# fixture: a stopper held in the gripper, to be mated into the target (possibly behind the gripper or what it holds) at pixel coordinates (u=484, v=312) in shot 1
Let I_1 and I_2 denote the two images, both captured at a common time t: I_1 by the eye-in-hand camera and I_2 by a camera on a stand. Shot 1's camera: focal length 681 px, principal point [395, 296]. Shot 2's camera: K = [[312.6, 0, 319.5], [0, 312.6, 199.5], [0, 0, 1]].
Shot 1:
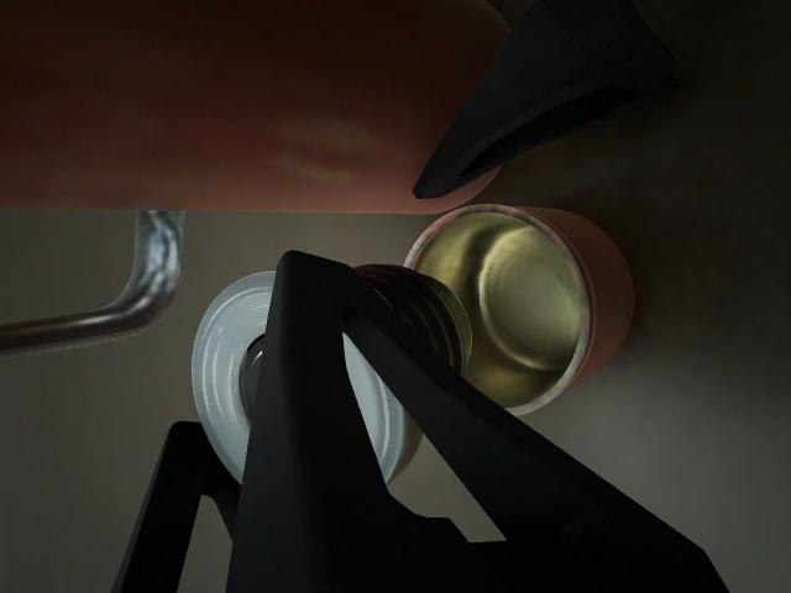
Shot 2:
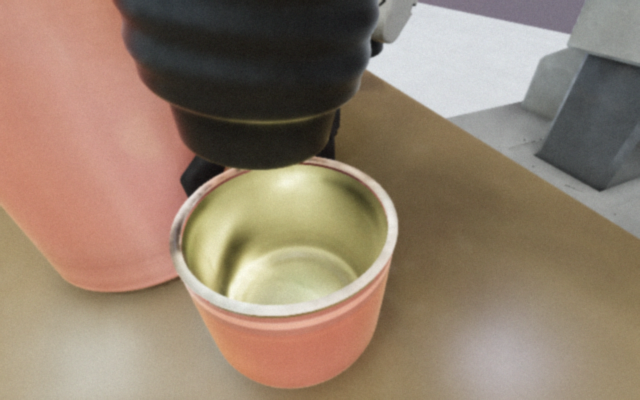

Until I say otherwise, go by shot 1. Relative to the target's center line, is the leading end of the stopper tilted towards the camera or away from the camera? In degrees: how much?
Away, 4°
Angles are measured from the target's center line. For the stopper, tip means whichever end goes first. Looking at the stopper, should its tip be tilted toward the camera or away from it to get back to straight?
toward
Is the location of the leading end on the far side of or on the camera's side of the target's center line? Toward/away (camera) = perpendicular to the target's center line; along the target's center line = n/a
Far side
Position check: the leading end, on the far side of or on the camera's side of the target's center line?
Far side
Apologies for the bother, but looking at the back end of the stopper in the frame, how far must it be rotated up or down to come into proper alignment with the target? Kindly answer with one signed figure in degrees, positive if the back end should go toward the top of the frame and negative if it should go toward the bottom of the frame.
+7°
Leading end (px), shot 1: [417, 331]
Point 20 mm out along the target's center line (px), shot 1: [449, 321]
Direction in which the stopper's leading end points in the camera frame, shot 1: [0.49, -0.20, 0.85]
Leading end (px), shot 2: [257, 129]
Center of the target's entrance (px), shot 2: [285, 213]
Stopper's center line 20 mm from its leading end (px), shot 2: [255, 30]
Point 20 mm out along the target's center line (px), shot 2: [278, 153]
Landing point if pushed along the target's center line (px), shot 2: [272, 222]
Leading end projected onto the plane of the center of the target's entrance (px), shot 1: [470, 318]
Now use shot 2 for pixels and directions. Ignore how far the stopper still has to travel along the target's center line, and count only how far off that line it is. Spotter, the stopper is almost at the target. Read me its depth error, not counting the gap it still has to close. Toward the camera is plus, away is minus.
+3.0 mm
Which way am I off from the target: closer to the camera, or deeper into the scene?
Closer to the camera.
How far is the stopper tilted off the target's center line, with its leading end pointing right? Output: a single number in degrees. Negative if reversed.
-7
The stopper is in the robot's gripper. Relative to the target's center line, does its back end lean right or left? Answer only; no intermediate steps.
Right
